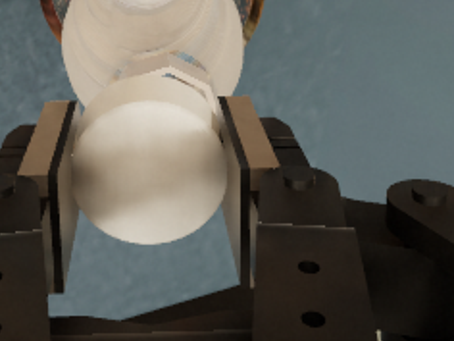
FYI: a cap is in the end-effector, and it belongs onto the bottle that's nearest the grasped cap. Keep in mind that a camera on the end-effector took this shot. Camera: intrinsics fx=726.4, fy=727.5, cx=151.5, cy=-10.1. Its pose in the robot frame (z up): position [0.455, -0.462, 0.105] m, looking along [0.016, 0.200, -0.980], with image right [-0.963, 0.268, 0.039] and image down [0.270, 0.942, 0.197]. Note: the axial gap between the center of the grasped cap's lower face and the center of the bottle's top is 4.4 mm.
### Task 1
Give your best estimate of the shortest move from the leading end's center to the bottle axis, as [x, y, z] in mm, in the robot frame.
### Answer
[-4.1, -1.7, 0.0]
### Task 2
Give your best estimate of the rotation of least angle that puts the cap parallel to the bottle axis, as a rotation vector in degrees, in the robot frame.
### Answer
[3, -2, 0]
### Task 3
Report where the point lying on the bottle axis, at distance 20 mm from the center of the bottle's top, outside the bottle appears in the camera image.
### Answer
(170, 162)
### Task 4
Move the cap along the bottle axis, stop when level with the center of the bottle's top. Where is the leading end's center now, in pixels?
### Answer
(147, 134)
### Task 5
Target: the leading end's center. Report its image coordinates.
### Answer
(148, 143)
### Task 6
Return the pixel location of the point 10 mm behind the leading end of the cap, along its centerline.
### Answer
(148, 166)
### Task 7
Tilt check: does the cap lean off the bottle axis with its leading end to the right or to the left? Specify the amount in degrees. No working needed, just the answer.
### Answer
right, 2°
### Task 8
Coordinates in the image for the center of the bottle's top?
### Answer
(164, 122)
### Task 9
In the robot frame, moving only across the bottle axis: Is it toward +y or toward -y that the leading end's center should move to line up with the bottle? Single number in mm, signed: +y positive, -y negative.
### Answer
-2
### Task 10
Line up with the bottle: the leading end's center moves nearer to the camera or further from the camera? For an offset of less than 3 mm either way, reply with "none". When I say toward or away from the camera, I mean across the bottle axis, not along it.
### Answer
none
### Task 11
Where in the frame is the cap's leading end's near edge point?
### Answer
(140, 75)
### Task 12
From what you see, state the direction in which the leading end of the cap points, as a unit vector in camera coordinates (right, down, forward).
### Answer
[-0.01, -0.26, 0.97]
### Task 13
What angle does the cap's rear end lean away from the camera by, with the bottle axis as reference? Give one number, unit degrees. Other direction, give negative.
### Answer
3
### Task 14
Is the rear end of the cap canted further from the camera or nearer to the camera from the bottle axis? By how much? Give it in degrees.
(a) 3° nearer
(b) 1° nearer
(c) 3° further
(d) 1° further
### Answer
c
